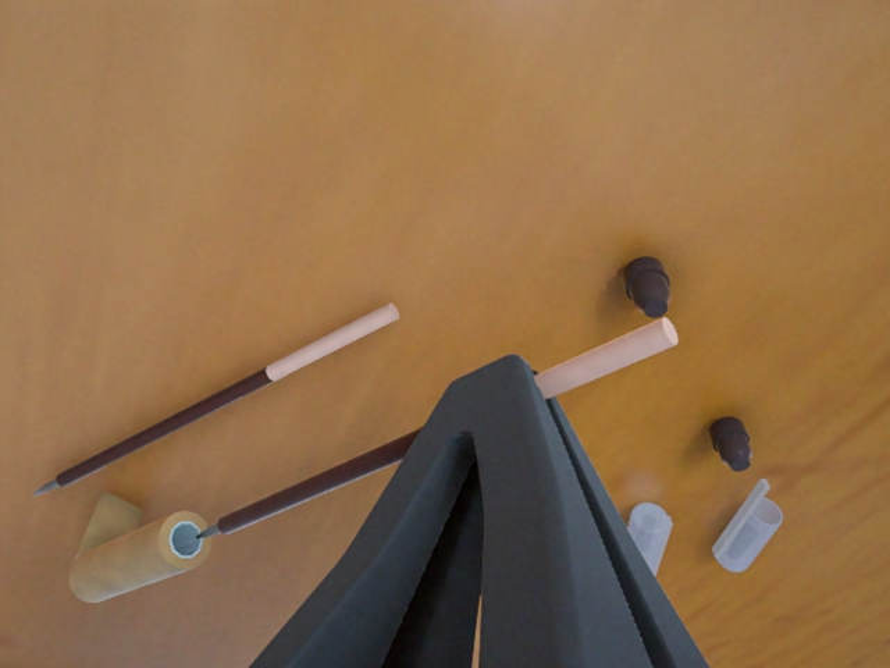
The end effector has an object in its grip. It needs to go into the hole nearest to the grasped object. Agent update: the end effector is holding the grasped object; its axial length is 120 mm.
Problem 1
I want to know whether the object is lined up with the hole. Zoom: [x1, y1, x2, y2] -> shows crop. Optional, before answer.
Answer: [150, 480, 290, 620]
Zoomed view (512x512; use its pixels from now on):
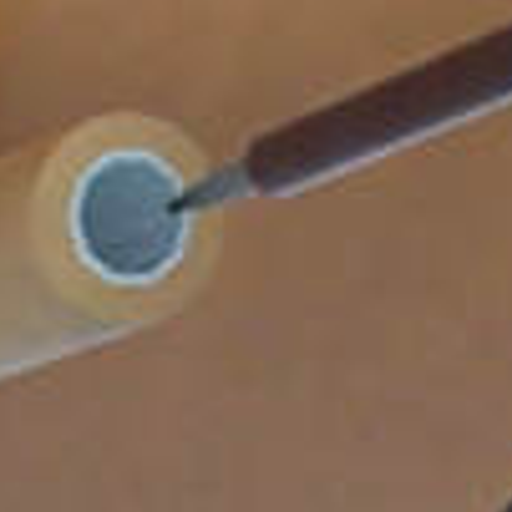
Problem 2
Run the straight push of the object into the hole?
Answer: No. Move the object 2 mm to the near side. Then push it straight in.
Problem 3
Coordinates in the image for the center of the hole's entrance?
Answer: (131, 216)
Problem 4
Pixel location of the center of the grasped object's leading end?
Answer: (167, 209)
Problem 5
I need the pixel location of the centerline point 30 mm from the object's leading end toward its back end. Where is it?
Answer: (451, 85)
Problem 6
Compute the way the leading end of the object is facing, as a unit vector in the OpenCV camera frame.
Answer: [-0.72, 0.39, 0.58]
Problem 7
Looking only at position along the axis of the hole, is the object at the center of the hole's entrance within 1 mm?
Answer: yes
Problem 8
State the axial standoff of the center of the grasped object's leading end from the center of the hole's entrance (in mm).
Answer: 1 mm
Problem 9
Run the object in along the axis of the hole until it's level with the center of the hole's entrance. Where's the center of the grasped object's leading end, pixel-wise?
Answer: (162, 211)
